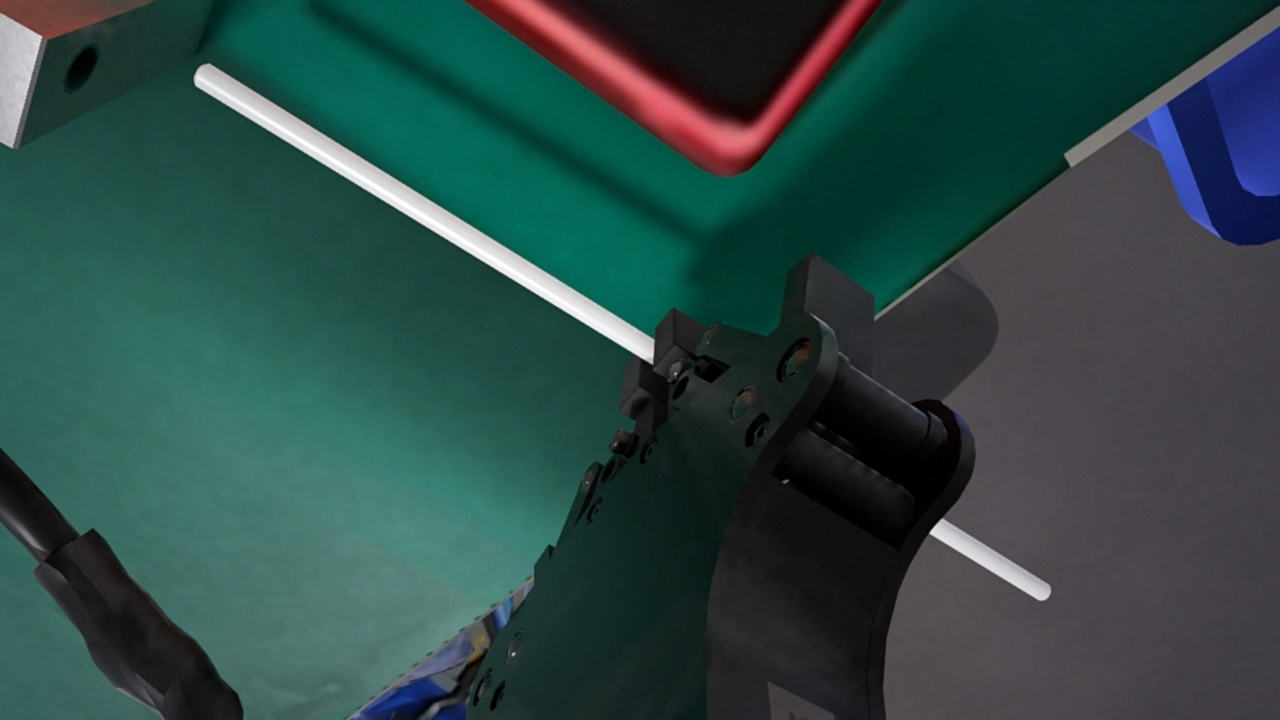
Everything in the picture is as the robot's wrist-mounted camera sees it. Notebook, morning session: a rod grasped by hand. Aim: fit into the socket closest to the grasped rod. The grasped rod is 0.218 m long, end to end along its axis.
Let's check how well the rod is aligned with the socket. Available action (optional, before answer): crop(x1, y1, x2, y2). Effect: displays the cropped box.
crop(0, 0, 400, 400)
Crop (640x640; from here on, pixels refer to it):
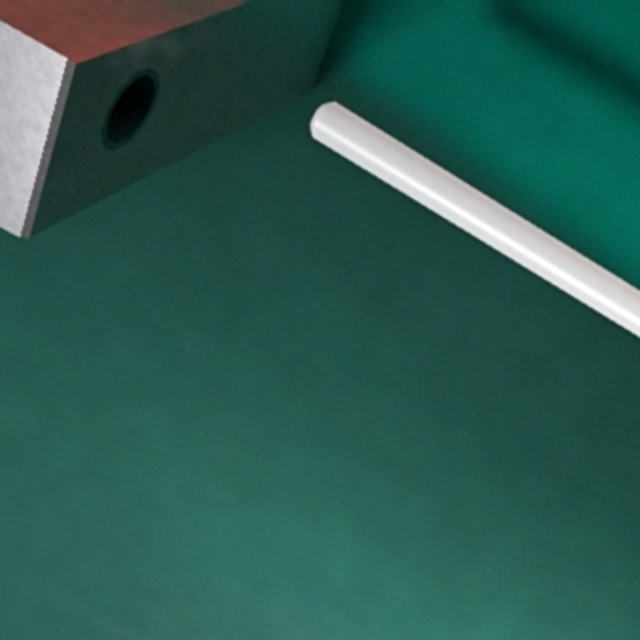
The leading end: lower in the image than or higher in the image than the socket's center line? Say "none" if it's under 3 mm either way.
Higher
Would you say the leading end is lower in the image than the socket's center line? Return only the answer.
No
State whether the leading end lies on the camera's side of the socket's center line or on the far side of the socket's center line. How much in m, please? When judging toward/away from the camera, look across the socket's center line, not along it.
0.0142 m to the far side
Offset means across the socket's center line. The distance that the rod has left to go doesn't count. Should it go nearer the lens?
Yes
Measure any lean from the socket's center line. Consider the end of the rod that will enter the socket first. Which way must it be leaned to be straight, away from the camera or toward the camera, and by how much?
Toward the camera, 3°
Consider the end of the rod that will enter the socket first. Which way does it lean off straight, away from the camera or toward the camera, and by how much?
Away from the camera, 3°
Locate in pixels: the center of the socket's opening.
[131, 109]
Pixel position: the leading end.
[319, 116]
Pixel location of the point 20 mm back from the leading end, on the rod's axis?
[488, 220]
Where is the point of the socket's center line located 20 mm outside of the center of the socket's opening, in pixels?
[334, 224]
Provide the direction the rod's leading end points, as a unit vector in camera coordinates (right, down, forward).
[-0.82, -0.50, -0.27]
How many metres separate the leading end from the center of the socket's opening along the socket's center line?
0.0103 m
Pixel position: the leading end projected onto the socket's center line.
[239, 170]
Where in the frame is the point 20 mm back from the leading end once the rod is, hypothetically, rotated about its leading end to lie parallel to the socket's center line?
[491, 218]
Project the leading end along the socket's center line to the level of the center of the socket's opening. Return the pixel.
[224, 60]
